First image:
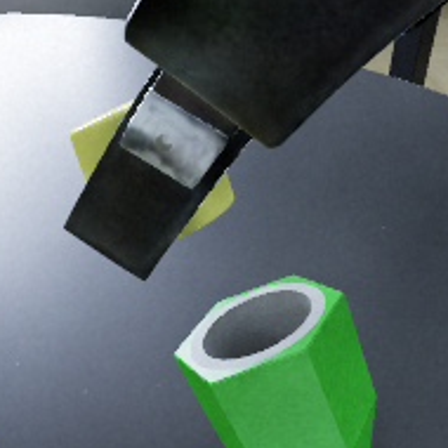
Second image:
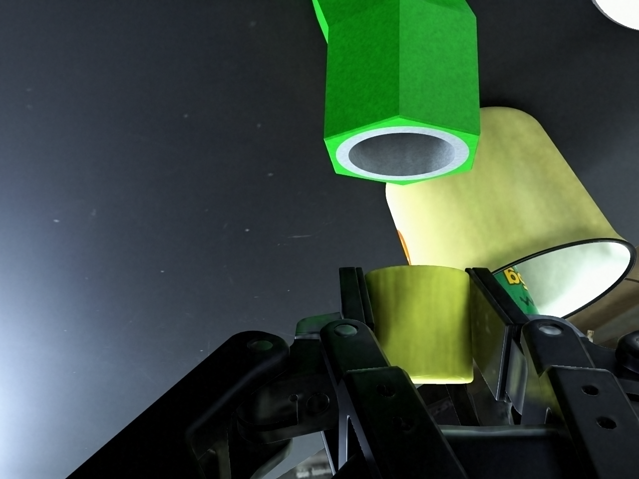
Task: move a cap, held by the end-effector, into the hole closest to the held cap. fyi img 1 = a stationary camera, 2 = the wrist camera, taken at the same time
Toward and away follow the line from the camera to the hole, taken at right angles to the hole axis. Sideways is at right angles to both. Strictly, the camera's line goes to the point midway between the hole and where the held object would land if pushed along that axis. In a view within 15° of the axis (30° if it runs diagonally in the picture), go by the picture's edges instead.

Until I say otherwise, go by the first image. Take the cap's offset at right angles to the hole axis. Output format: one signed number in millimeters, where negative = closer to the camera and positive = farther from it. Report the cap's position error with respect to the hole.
-2
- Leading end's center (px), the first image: (173, 222)
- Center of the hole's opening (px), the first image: (255, 322)
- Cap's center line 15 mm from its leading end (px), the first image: (151, 162)
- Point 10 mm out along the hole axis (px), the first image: (242, 289)
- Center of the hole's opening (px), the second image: (401, 156)
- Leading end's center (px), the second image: (415, 276)
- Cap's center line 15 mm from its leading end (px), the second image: (416, 328)
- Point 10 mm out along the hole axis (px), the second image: (401, 188)
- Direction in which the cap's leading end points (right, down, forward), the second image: [0.03, -0.96, 0.28]
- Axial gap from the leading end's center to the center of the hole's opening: 34 mm
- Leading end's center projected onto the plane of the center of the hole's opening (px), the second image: (415, 167)
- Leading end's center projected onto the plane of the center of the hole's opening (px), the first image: (224, 341)
